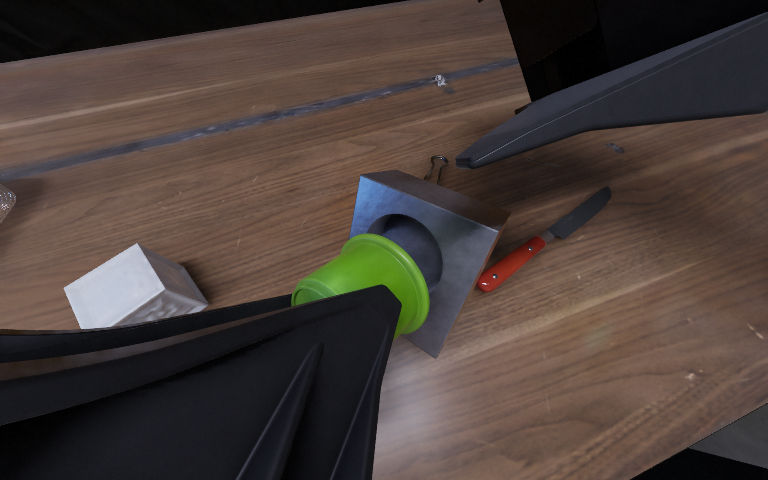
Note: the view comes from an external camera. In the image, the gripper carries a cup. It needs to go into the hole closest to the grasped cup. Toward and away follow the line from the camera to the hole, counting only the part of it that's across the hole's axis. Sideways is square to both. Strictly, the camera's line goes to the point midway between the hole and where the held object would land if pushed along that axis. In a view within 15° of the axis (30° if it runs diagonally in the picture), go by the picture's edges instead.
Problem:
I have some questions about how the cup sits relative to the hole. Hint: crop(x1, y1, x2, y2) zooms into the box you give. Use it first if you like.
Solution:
crop(310, 170, 530, 390)
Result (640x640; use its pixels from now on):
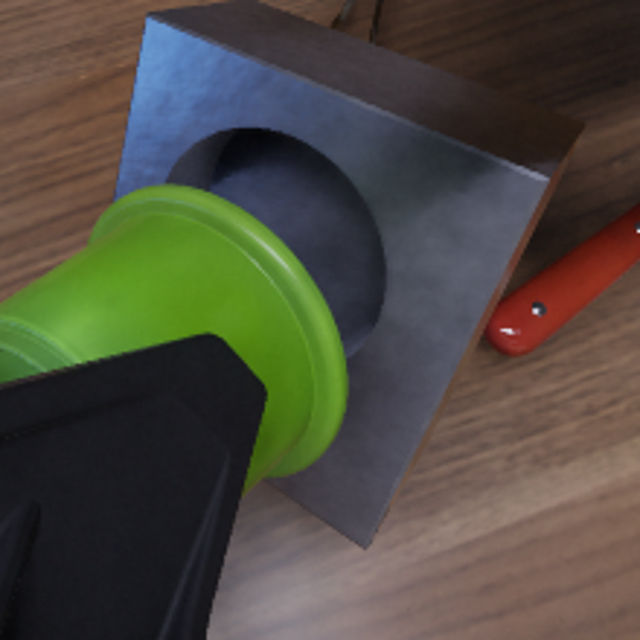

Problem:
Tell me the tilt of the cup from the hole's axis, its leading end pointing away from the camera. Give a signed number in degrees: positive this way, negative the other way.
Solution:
-6.7

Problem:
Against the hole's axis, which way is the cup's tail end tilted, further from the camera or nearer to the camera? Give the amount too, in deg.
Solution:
Further, 6.7°

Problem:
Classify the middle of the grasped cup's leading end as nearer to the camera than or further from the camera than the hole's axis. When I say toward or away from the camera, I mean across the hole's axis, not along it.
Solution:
Nearer

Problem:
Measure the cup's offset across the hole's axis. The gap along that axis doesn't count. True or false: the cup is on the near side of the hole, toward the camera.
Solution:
True

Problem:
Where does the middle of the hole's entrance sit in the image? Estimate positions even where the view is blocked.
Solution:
(260, 255)

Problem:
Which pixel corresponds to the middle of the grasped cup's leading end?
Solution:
(207, 332)

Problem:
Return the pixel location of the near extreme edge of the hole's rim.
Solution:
(354, 184)

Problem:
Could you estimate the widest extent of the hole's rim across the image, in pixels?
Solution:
263 px

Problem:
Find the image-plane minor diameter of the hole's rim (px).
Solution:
210 px

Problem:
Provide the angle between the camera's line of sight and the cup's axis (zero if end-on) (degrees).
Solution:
50.5°

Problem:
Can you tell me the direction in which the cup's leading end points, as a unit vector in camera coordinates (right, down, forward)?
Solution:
[0.60, -0.36, 0.72]

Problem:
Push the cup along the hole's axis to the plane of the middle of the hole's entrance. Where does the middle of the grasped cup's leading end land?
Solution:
(299, 260)
